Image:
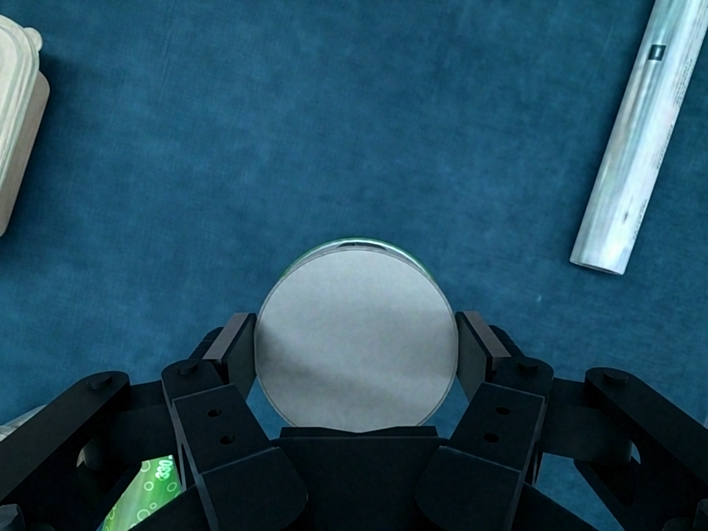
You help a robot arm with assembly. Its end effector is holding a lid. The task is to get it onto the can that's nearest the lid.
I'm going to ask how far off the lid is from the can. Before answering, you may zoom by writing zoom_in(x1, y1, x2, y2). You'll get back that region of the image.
zoom_in(160, 191, 500, 531)
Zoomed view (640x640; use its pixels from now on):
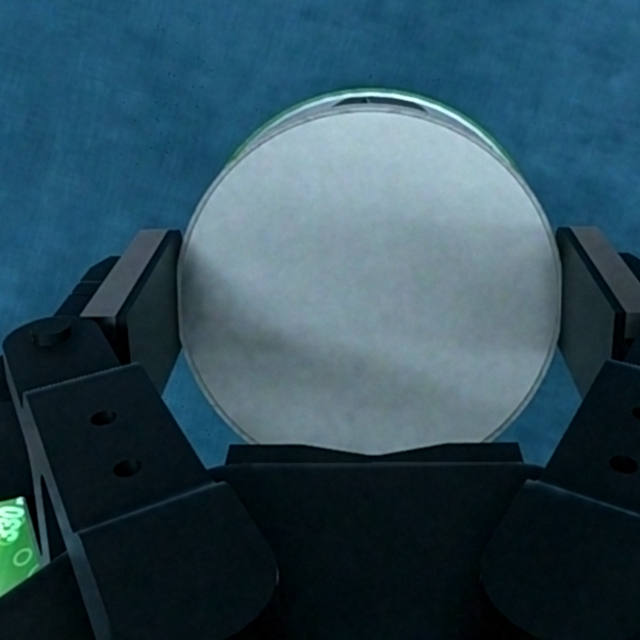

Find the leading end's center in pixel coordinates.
(369, 289)

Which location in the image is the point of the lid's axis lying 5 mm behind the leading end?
(369, 297)

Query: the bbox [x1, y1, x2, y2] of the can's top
[195, 87, 547, 435]

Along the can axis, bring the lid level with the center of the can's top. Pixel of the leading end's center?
(369, 282)

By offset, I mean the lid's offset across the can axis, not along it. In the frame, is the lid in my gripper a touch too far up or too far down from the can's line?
down

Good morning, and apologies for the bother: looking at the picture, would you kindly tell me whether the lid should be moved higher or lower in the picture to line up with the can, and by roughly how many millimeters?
Higher, by 3.7 mm

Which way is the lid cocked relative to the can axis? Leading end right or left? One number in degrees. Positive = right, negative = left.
-1

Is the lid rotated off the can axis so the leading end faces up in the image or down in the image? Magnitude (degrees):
4 deg up
